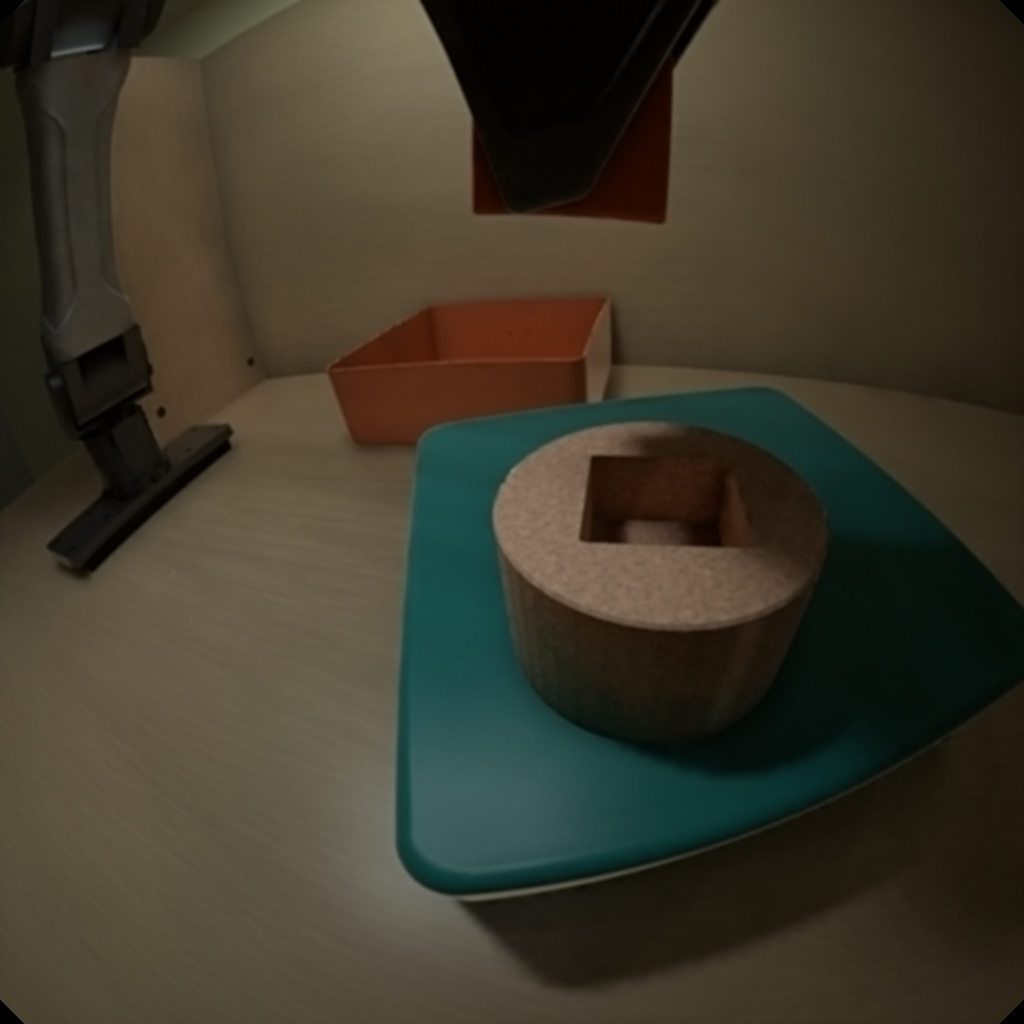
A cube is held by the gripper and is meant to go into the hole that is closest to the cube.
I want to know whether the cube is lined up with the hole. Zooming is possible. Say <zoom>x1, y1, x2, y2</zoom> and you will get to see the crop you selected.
<zoom>360, 180, 850, 670</zoom>
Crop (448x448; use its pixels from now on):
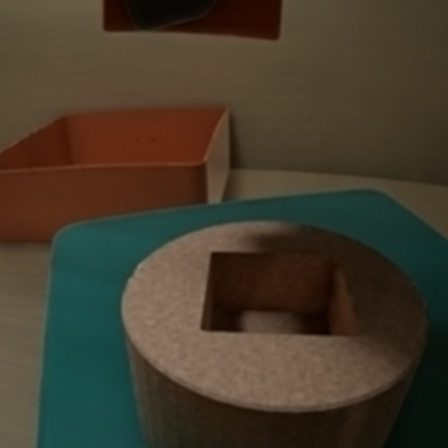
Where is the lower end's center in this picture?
[187, 32]
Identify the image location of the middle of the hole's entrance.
[277, 288]
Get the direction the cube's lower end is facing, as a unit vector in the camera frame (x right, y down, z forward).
[-0.01, 0.81, 0.59]
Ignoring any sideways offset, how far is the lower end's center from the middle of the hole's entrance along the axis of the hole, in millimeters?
50.9 mm
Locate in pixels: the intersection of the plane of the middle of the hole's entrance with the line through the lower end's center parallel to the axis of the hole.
[201, 254]
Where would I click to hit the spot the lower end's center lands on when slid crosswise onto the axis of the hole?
[284, 32]
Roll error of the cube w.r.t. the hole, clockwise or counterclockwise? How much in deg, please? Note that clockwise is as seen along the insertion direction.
9 degrees counterclockwise
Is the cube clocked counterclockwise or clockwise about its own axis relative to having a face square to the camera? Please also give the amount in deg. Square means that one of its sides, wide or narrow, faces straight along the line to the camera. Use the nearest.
4 degrees counterclockwise
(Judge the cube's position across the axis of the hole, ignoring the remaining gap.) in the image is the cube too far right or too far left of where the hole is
too far left
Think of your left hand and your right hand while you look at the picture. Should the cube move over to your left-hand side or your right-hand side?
It should move over to the right-hand side.
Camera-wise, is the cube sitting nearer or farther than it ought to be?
farther
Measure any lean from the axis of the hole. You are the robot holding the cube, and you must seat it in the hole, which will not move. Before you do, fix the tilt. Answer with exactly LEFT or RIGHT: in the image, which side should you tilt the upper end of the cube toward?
LEFT
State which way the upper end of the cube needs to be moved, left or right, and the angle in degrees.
Left, 6 degrees
